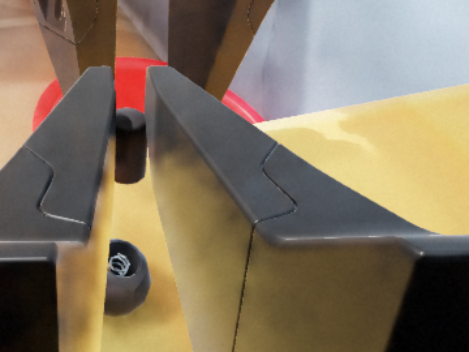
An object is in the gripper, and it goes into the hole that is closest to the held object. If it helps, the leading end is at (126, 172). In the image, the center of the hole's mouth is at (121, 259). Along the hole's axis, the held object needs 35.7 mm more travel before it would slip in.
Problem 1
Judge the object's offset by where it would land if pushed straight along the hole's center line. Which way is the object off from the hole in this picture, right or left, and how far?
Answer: Left, 5.5 mm
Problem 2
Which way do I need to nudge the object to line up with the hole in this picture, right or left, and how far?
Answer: Right, 5.5 mm
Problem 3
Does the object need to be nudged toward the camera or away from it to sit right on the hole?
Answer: Away from it
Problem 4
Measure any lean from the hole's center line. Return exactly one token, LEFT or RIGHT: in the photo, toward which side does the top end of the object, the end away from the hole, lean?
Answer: LEFT
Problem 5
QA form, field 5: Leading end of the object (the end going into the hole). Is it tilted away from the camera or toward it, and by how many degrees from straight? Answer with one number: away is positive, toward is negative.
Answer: -3.5°
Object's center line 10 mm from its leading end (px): (127, 130)
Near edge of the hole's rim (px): (116, 274)
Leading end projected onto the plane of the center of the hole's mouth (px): (88, 279)
